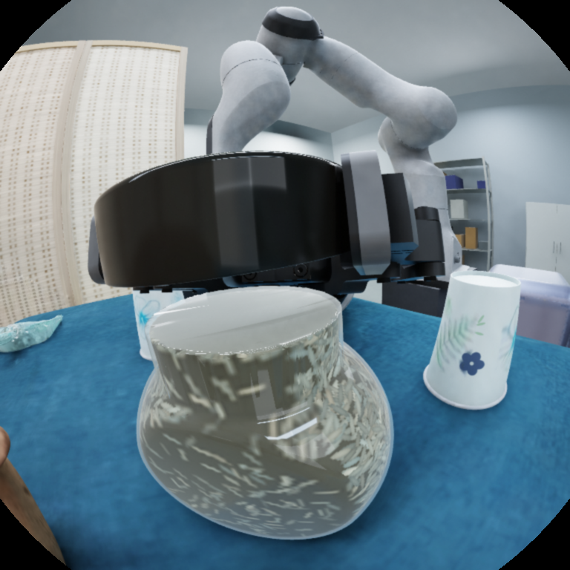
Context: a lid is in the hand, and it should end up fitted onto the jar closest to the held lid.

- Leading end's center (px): [229, 255]
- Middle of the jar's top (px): [241, 307]
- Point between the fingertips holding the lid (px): [184, 217]
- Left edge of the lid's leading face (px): [118, 274]
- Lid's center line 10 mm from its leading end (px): [224, 218]
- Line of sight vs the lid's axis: 85 deg
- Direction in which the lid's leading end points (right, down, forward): [0.10, 0.97, 0.23]
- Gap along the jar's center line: 15.6 mm
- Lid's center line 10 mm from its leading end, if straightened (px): [225, 218]
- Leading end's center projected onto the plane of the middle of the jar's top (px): [236, 311]

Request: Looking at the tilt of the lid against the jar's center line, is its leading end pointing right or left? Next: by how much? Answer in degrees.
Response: 2 deg right

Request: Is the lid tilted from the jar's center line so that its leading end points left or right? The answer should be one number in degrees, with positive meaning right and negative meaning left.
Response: 2

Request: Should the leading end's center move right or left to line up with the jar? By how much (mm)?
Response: 1.6 mm right

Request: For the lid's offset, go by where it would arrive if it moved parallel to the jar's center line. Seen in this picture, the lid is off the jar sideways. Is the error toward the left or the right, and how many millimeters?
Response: Toward the left, 1.6 mm

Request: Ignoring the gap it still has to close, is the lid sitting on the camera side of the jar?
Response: Yes

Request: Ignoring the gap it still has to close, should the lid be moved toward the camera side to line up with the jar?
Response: No
